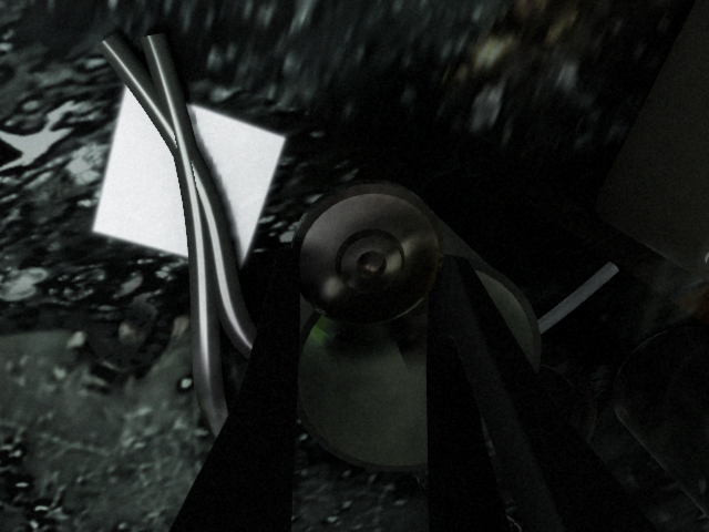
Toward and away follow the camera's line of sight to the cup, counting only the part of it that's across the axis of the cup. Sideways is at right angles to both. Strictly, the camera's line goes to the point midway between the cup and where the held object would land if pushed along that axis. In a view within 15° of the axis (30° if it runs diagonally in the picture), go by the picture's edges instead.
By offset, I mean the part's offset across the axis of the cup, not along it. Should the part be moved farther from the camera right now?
Yes
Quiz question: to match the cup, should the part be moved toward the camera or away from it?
Away from it
